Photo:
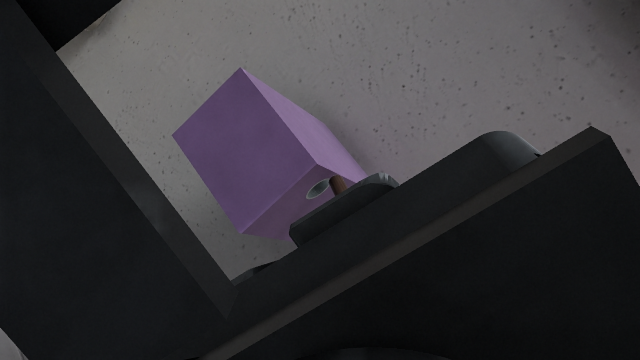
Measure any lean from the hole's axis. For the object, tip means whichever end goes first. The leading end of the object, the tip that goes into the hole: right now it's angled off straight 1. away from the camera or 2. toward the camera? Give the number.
1

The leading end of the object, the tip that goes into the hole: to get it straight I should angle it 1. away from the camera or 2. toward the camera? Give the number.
2

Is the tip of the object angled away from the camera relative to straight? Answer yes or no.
yes

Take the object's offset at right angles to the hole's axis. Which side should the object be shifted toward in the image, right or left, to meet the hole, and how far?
Left, 6.2 mm

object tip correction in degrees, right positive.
-10

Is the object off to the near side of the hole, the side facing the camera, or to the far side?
near

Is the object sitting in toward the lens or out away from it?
in
